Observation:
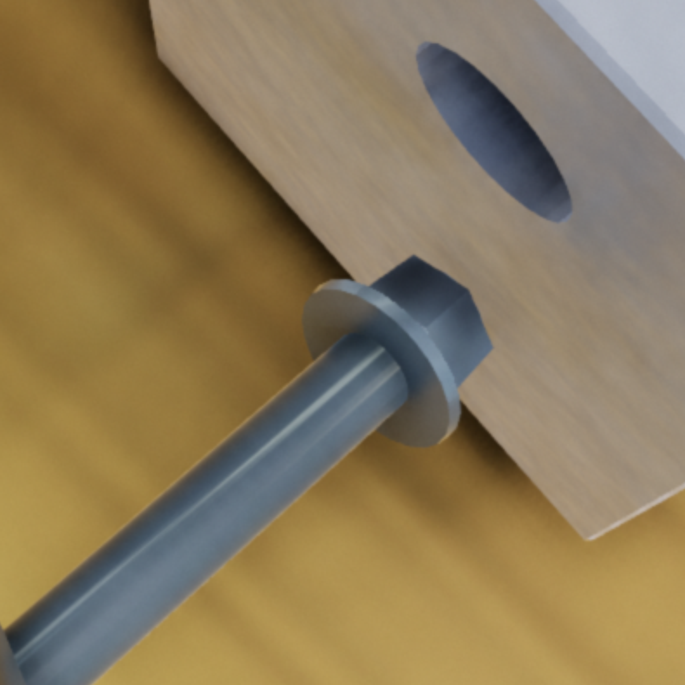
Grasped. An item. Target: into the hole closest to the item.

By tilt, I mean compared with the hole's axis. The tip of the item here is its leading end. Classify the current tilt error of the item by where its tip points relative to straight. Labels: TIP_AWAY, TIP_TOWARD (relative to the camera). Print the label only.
TIP_AWAY
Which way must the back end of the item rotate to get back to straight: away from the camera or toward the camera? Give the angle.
Away from the camera, 19.9°
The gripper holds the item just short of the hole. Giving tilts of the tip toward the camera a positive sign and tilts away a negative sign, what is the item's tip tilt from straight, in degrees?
-19.9°
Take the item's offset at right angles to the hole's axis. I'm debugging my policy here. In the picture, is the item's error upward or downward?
Downward
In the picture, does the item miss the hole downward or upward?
It misses downward in the picture.
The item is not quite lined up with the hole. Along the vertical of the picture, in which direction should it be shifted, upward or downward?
Upward
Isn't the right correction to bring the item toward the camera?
Yes
